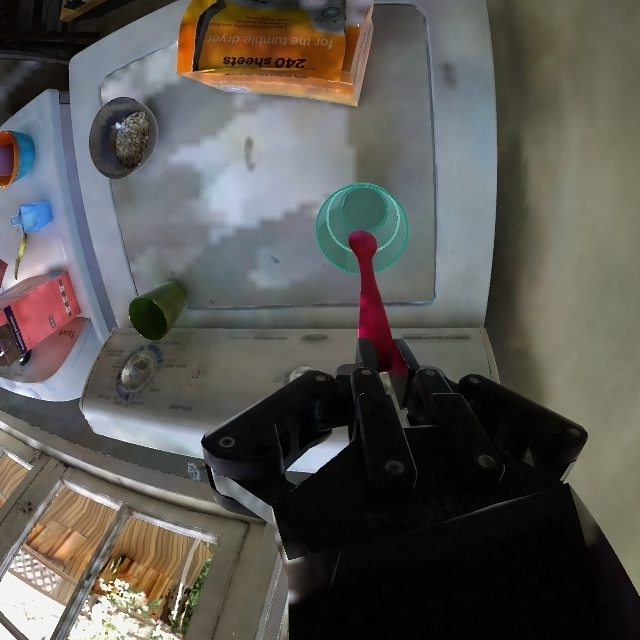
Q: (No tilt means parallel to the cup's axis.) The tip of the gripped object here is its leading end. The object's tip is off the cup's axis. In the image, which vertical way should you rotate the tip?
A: Down
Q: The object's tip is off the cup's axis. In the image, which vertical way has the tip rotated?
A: Up
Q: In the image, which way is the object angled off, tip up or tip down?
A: Tip up
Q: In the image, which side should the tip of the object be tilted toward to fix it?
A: Right
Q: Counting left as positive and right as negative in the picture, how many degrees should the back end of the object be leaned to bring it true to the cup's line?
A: 5°
